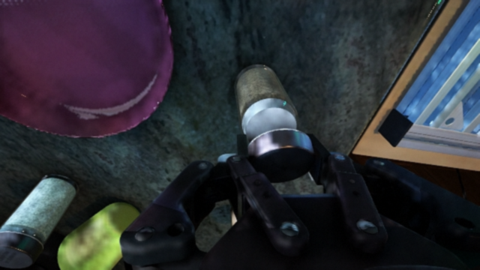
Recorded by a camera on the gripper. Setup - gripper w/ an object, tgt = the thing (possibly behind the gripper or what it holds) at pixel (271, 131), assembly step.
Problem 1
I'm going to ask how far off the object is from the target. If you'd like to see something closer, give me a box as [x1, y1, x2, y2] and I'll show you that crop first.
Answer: [220, 60, 350, 190]
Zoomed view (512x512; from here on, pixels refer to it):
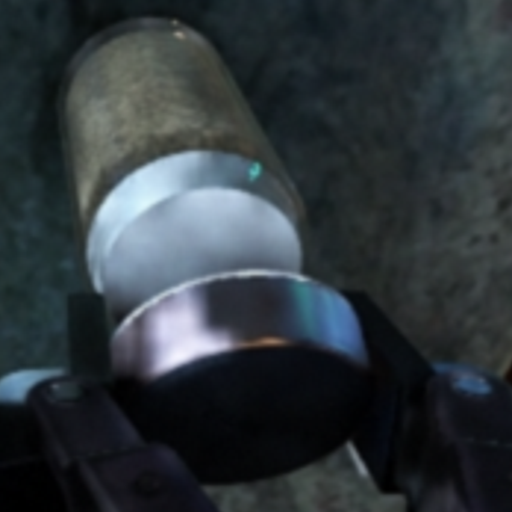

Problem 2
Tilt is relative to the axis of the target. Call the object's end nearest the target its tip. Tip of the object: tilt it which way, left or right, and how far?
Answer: 4.5° to the left

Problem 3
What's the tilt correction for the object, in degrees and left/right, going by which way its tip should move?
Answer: 4.5° left
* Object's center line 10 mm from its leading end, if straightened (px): (242,392)
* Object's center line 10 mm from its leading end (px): (240,401)
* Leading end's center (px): (230,353)
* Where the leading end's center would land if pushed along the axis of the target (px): (217,314)
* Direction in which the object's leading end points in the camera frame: [-0.07, -0.76, 0.65]

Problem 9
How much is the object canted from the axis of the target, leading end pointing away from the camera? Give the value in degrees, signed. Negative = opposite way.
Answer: -12.9

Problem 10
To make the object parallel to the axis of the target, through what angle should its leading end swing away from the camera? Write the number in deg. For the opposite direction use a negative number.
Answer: 12.9
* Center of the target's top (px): (203,280)
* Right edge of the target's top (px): (312,244)

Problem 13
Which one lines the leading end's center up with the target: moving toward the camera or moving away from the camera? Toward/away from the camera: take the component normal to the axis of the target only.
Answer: Toward

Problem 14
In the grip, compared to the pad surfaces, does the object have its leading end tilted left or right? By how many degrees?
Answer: 2.8° left
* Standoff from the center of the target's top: 11 mm
